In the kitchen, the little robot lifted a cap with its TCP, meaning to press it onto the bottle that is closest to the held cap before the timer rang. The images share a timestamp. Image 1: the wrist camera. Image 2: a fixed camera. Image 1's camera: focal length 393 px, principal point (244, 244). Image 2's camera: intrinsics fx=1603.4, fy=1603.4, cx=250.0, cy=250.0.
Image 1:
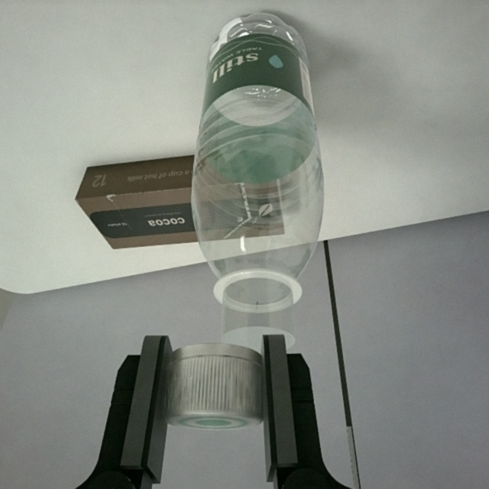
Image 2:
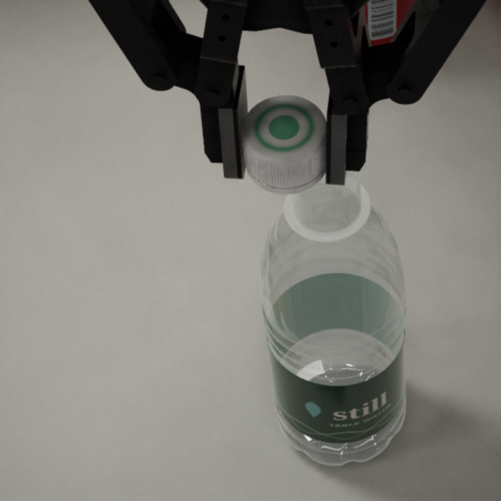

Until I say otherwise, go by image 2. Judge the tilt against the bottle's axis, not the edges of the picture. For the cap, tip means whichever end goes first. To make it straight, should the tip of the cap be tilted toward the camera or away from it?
The tip should be tilted 2° toward the camera.

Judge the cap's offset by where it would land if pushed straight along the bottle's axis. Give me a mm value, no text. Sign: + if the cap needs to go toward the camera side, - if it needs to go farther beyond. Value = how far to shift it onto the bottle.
3.2

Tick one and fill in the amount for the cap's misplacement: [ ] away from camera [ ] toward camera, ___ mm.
Away from camera, 3.2 mm

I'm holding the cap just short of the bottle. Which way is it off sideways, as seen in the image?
Left.

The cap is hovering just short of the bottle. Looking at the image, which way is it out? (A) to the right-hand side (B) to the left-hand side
B
